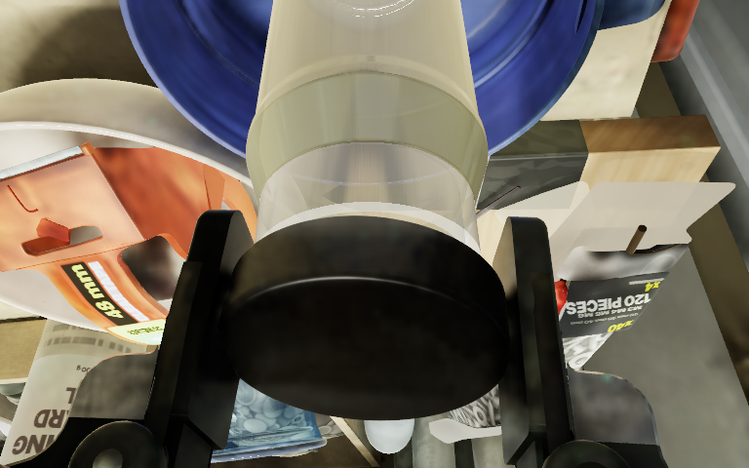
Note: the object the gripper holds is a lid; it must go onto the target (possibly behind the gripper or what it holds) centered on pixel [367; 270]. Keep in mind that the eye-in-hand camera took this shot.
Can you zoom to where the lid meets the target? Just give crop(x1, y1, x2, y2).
crop(210, 38, 640, 468)
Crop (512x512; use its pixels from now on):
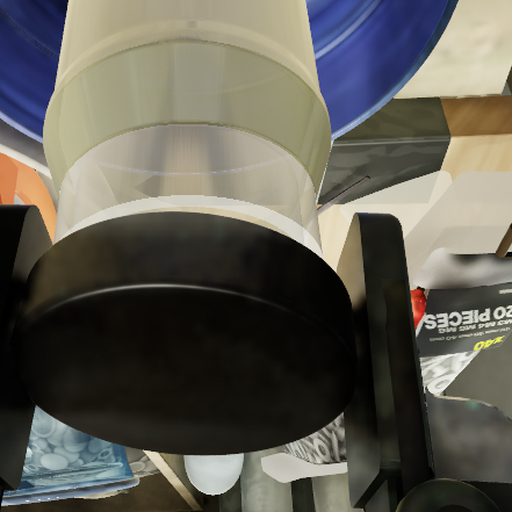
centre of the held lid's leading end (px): (187, 320)
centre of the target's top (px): (187, 276)
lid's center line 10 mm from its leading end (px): (182, 378)
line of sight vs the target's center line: 60°
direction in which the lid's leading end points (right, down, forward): [0.06, -0.75, 0.66]
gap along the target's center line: 3.9 mm
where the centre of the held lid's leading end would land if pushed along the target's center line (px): (187, 298)
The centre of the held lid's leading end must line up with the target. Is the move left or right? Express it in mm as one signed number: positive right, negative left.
0.1
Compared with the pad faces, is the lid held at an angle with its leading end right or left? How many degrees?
0°
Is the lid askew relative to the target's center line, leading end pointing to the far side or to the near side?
far side
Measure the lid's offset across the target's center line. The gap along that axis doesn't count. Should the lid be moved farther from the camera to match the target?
No
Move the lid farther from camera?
No
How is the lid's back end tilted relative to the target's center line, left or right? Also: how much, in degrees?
left, 4°
